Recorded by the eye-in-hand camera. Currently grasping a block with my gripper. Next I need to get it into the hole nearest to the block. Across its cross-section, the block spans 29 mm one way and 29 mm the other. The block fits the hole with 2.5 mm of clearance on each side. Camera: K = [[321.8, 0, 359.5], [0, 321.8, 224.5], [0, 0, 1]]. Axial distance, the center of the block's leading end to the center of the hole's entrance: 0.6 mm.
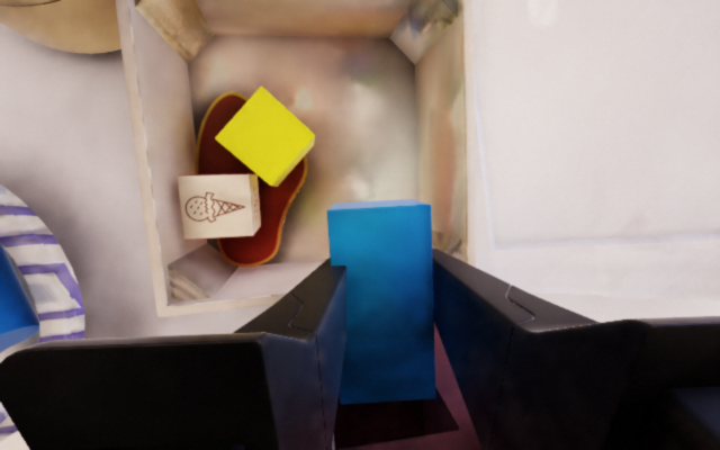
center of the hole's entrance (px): (384, 397)
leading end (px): (383, 373)
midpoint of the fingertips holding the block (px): (382, 265)
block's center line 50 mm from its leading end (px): (376, 230)
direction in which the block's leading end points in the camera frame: [0.05, 0.99, 0.13]
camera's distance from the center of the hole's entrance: 11.3 cm
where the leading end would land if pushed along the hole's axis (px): (383, 375)
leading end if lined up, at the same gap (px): (384, 395)
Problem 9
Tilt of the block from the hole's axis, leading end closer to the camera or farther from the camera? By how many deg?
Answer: 0°
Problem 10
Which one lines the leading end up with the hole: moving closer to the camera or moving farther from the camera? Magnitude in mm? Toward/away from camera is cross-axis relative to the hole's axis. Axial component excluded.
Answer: closer, 11 mm
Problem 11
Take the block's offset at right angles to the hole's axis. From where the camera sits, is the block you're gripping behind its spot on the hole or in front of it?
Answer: Behind
